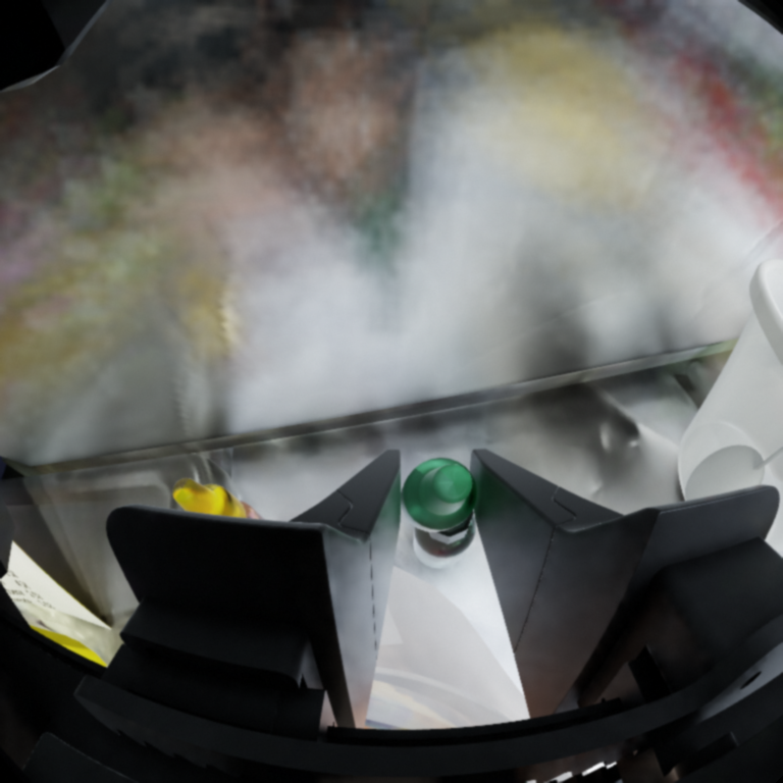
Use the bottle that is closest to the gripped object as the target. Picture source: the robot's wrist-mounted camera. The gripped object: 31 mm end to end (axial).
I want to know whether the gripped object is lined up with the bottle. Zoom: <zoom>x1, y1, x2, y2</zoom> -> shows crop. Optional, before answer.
<zoom>350, 420, 510, 580</zoom>
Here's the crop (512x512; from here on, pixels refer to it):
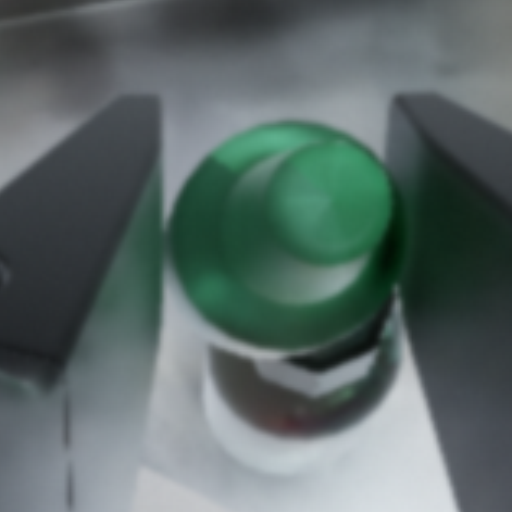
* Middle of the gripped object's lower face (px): (271, 251)
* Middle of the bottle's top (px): (316, 297)
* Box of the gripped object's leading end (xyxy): [161, 145, 379, 359]
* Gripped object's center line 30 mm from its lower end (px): (308, 196)
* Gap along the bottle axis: 11.4 mm
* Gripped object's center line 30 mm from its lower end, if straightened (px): (272, 112)
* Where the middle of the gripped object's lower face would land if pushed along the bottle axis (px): (271, 287)

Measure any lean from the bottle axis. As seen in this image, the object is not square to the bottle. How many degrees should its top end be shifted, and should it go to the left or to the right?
5.5 degrees, to the left

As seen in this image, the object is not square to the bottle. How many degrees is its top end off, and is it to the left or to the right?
5.5 degrees, to the right

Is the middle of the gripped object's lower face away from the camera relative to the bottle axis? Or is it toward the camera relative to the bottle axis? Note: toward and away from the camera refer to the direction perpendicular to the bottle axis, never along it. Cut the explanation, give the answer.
Away

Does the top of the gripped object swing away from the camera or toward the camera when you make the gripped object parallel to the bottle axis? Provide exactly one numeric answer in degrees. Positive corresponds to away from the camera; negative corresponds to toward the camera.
11.4

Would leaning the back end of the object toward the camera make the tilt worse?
Yes
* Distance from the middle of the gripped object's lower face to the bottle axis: 4.7 mm
